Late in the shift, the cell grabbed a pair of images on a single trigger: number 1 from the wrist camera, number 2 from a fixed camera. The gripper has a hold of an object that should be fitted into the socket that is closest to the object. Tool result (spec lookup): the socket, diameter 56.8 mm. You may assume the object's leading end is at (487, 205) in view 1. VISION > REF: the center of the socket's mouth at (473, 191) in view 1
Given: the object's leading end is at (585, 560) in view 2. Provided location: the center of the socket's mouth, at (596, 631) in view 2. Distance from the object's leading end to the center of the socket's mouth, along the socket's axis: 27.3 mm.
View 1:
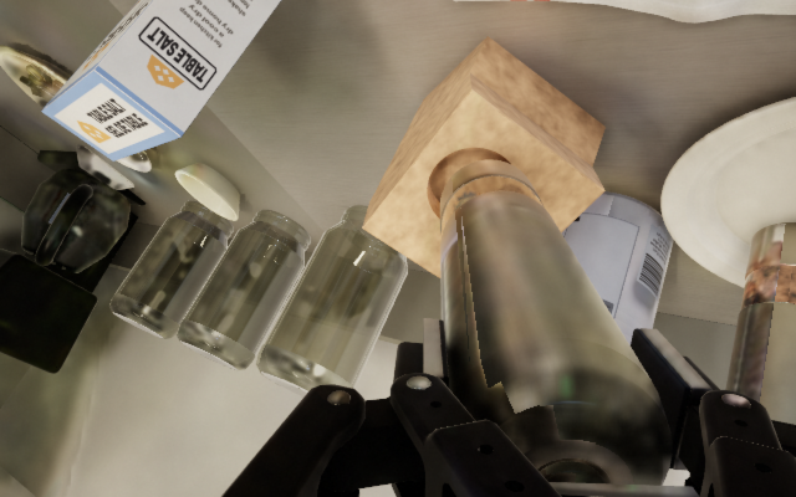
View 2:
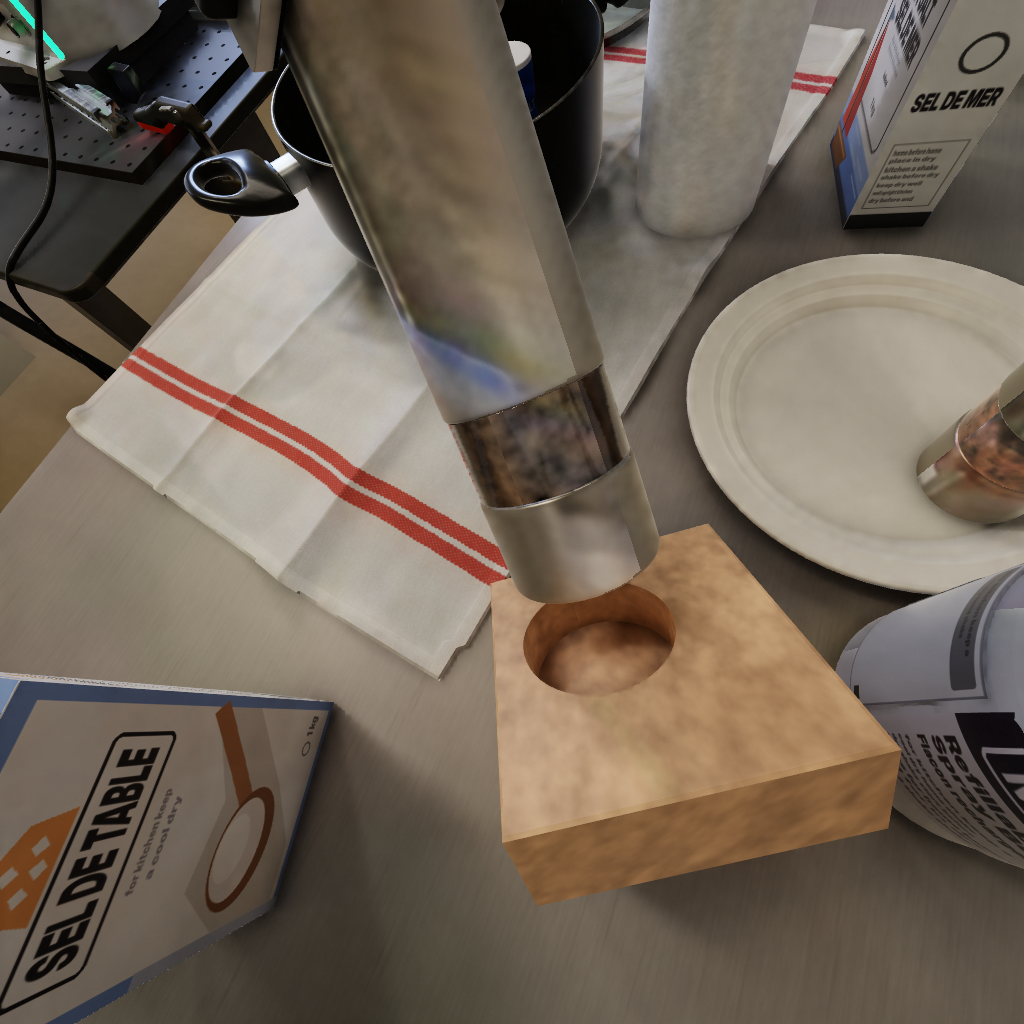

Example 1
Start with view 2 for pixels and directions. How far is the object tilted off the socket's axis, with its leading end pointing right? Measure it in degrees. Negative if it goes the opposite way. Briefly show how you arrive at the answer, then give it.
Leading end at (585, 560)
50 mm back along its center line: (538, 432)
If it were straight, that would be at (553, 434)
The difference has a component of 14.0 px left
At about 3.14 px/mm, that's 14.0 / 3.14 = 4.5 mm
Its rear end leans asin(4.5 / 50) = 5° that way, so its leading end points right
So: +5
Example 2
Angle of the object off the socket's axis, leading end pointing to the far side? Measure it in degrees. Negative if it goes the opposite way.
-9
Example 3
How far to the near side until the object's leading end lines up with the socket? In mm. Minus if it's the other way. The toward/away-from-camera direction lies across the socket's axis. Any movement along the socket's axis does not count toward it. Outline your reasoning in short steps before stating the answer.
View 2: leading end at (585, 560), socket at (596, 631)
View 1: leading end at (487, 205), socket at (473, 191)
Let g be the gap along the axis, d the offset away from view 2's camera, and s the offset to the right in view 2
s ≈ 2.9 mm
In view 2 it looks 25.0 mm out along the axis: 0.72 g + 0.7 d - 0.01 s = 25.0
In view 1 it looks 8.7 mm out along the axis: 0.43 g - 0.64 d + 0.64 s = 8.7
Solving: g = 27.3 mm, d = 7.7 mm
So: +7.7
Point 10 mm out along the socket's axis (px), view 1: (473, 198)
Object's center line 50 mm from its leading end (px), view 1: (495, 235)
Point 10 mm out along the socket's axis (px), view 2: (591, 611)
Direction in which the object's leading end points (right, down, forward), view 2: [0.36, 0.87, 0.33]
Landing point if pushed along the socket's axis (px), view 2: (600, 616)
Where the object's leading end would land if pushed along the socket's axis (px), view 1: (485, 185)
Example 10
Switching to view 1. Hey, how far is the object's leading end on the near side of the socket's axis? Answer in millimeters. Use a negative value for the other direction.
+3.2
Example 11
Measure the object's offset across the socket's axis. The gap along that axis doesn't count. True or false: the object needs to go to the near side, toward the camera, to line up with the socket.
False
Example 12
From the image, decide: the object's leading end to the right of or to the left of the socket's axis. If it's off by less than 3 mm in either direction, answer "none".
Right
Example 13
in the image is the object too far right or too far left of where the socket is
too far right
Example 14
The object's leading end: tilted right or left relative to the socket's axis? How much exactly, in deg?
Left, 3°
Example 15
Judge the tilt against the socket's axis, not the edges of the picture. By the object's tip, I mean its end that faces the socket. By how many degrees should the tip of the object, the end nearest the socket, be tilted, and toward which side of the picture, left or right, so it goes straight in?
3° to the right
